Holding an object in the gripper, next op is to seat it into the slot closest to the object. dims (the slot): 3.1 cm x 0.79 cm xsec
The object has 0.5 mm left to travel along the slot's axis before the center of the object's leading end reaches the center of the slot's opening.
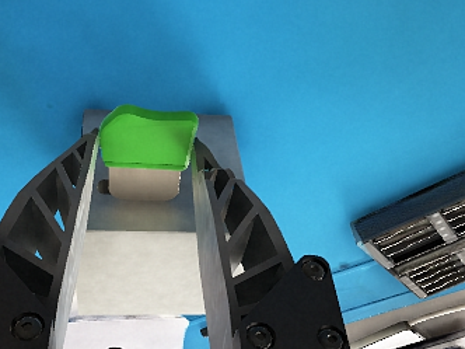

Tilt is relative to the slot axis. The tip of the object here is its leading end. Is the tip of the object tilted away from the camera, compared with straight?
Yes
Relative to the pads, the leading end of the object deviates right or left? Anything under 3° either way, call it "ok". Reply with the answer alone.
ok
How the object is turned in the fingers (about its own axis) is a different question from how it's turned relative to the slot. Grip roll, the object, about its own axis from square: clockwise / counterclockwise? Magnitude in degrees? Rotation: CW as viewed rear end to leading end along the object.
0°
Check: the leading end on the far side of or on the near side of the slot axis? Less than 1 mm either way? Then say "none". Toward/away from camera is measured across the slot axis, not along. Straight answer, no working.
Near side
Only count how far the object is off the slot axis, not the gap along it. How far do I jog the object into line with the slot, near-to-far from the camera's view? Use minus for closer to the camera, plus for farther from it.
+7.0 mm
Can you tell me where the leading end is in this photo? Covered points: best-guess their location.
(143, 200)
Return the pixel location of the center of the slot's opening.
(138, 187)
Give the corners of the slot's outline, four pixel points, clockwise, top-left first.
(97, 179), (178, 181), (179, 196), (96, 193)
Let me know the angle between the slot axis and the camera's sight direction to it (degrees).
46
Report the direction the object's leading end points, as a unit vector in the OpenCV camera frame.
[-0.11, 0.49, 0.87]
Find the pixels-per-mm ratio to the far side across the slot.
1.8
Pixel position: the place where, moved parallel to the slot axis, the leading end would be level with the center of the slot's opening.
(143, 201)
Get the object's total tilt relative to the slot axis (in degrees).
13
